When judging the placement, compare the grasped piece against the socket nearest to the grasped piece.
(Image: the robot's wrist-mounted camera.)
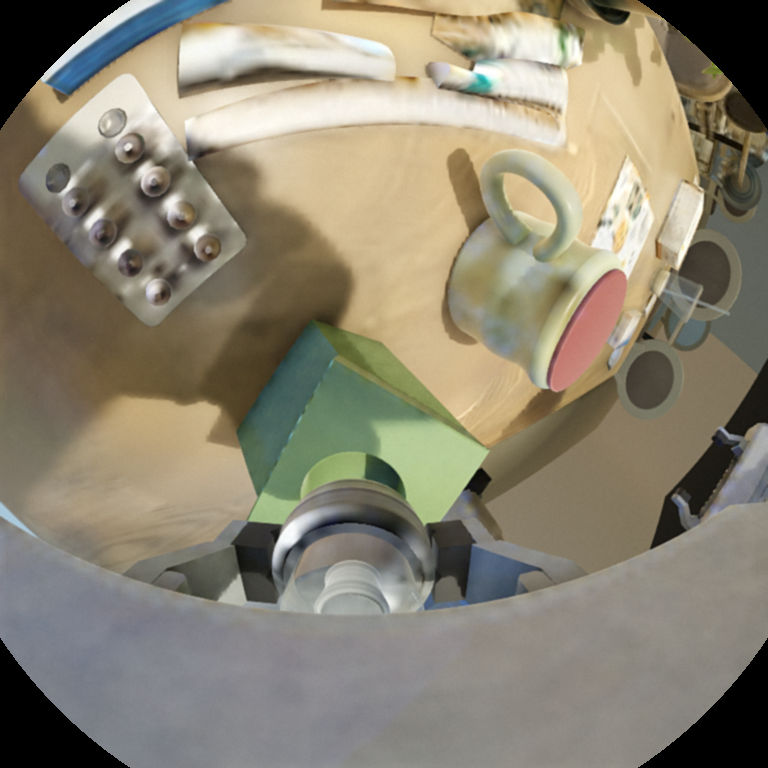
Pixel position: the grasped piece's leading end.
(354, 539)

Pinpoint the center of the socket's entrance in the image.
(353, 500)

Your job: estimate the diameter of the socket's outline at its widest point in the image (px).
105

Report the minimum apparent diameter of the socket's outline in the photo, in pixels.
90

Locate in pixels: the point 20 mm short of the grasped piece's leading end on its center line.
(353, 576)

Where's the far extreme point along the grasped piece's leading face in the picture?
(353, 590)

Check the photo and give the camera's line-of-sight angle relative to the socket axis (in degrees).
29

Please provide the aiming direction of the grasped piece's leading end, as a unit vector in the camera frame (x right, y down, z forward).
[-0.07, -0.01, 1.00]

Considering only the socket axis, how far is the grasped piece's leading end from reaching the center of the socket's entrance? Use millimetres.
32.6 mm

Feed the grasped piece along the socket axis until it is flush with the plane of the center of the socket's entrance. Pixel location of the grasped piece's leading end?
(355, 490)

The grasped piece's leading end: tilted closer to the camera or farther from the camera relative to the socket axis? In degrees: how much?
7° farther

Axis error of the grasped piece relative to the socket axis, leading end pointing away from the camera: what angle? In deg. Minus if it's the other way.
+7

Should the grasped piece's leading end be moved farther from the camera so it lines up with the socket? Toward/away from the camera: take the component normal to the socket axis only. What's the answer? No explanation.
Yes

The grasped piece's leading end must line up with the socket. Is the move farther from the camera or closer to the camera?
Farther
